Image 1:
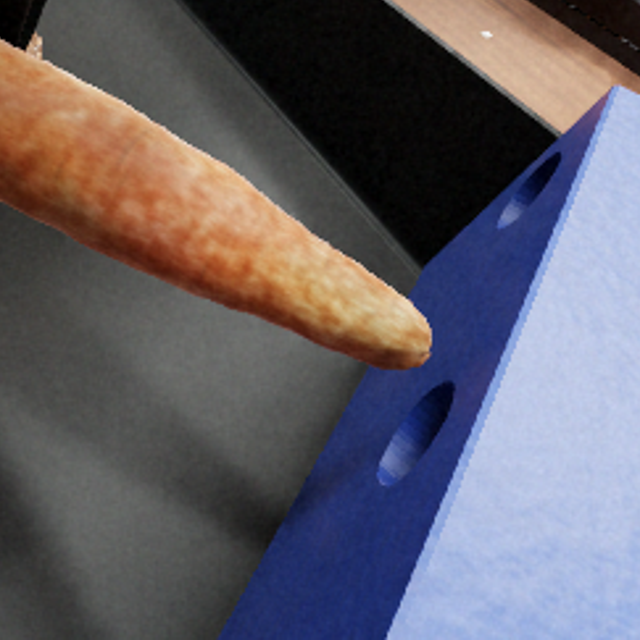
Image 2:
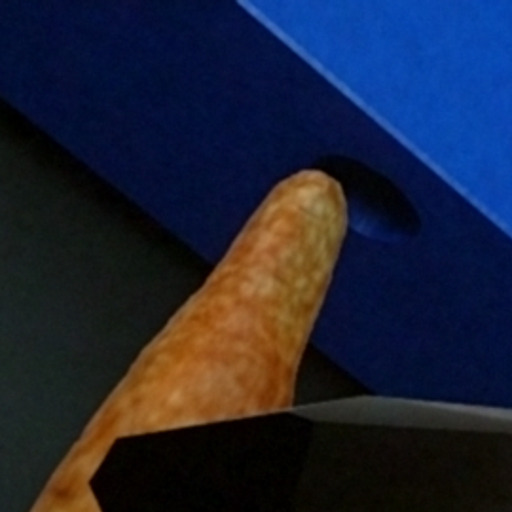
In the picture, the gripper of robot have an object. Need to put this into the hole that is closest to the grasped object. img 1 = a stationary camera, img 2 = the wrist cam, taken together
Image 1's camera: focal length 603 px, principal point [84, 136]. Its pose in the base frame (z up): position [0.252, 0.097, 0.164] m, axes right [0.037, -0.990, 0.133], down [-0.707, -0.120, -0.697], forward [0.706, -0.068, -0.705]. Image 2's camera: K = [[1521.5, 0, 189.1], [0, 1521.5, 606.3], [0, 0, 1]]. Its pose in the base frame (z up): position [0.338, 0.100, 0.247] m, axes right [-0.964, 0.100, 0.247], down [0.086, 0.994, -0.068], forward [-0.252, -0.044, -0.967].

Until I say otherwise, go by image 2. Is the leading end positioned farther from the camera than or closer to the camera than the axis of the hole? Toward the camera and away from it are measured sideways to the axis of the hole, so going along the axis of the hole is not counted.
closer
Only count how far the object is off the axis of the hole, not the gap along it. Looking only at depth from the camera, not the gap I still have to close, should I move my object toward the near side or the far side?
Toward the far side.
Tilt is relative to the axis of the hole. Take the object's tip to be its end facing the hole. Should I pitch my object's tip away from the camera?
Yes.
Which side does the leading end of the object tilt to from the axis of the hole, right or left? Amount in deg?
5 deg left
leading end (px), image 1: [431, 355]
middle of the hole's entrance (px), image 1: [414, 432]
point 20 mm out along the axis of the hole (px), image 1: [256, 313]
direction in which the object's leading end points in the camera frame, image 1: [0.82, 0.42, -0.38]
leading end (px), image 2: [327, 174]
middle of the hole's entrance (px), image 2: [363, 200]
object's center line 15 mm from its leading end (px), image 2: [260, 304]
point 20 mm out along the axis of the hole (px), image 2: [265, 352]
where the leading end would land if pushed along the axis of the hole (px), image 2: [343, 149]
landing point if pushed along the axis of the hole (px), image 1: [460, 375]
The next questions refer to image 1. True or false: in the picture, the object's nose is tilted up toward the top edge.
True
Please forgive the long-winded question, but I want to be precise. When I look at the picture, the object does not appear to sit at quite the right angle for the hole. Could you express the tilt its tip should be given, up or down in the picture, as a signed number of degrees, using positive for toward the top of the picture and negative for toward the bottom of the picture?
-8°
